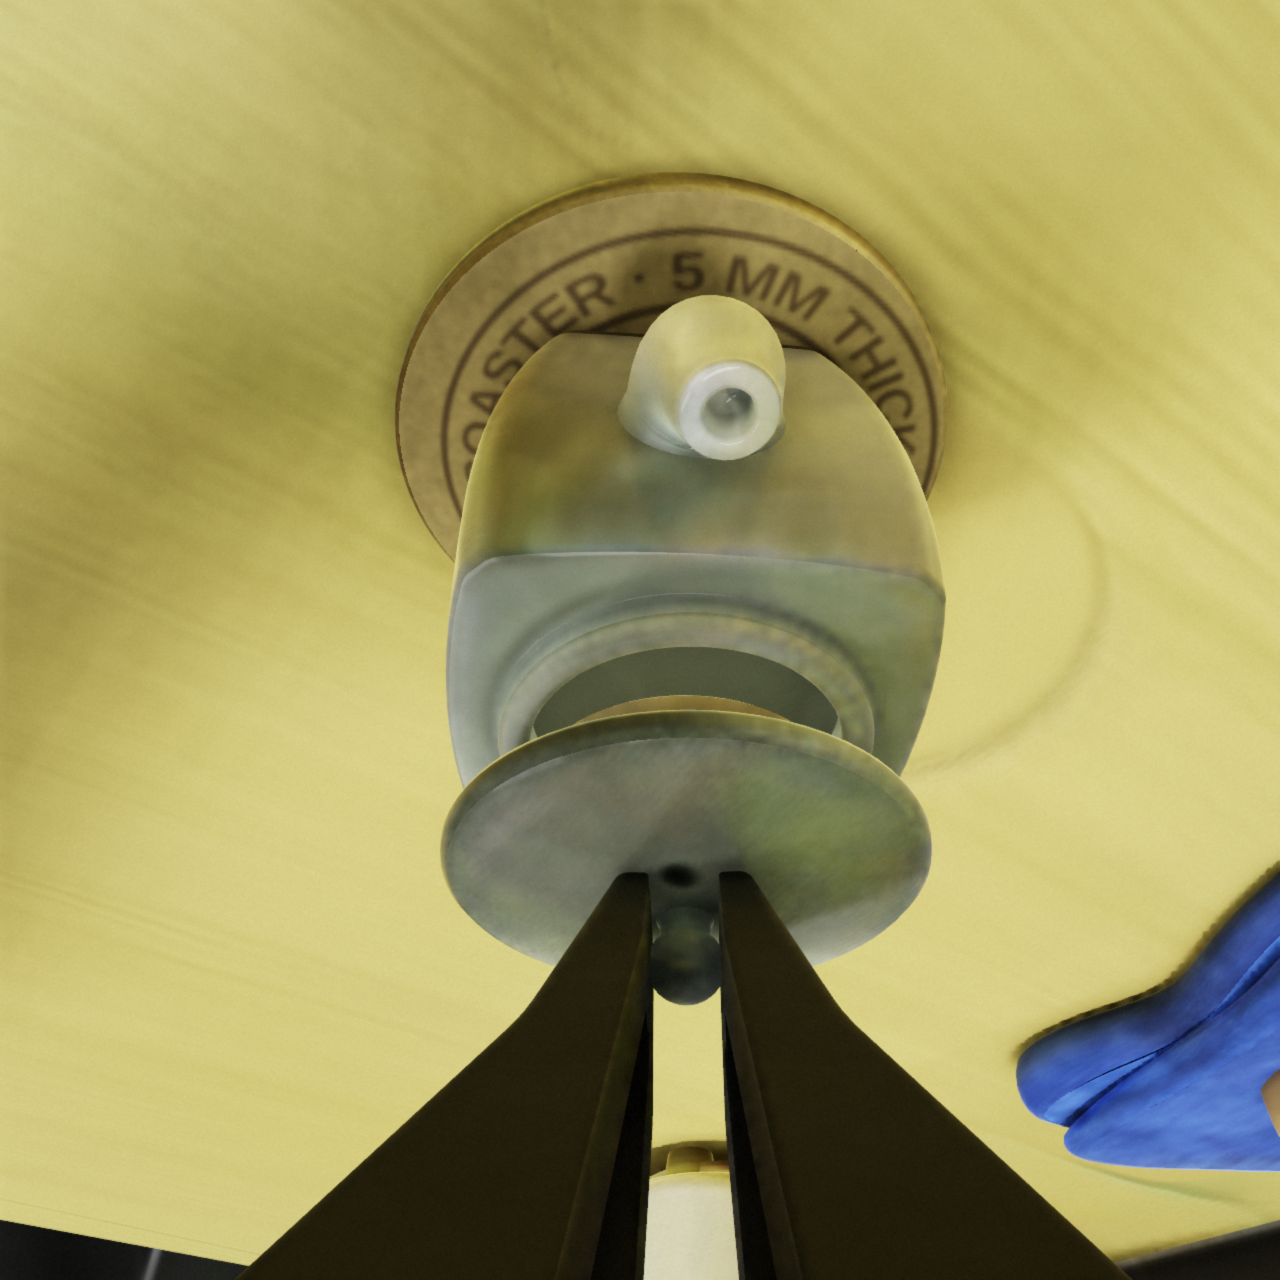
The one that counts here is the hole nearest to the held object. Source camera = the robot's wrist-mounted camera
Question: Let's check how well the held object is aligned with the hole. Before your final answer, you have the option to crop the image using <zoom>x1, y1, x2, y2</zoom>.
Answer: <zoom>350, 480, 1050, 1180</zoom>
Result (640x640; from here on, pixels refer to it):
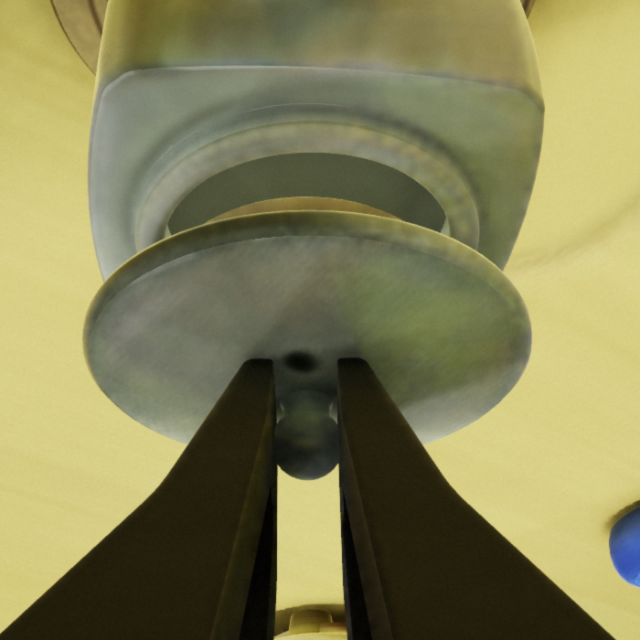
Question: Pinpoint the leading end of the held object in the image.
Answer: (304, 282)
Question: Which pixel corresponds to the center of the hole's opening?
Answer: (307, 257)
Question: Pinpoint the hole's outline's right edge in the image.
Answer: (455, 253)
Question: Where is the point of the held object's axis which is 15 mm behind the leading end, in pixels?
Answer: (306, 383)
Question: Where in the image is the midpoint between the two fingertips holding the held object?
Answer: (306, 397)
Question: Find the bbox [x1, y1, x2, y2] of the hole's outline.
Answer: [162, 156, 454, 338]
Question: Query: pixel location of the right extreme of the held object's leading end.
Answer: (442, 279)
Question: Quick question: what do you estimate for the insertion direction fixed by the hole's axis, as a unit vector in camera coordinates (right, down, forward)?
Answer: [0.01, -0.71, 0.70]
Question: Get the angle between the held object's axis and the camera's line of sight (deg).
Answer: 55
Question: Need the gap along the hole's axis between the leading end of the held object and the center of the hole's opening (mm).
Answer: 7
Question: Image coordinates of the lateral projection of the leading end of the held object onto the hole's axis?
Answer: (309, 296)
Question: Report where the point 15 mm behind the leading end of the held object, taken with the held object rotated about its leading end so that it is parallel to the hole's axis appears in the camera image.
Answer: (306, 381)
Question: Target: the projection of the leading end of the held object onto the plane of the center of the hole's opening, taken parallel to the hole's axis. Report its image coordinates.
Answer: (303, 242)
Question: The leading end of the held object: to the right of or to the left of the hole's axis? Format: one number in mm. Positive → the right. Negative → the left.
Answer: -1
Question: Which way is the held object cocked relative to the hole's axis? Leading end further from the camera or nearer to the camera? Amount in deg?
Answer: 2° nearer
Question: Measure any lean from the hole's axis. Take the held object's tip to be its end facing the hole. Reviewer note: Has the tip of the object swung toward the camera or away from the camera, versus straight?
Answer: The tip has swung 2° toward the camera.
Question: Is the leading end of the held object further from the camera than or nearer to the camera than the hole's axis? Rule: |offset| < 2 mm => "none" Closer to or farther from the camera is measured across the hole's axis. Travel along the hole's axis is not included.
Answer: nearer
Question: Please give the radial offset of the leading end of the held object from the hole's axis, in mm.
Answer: 3
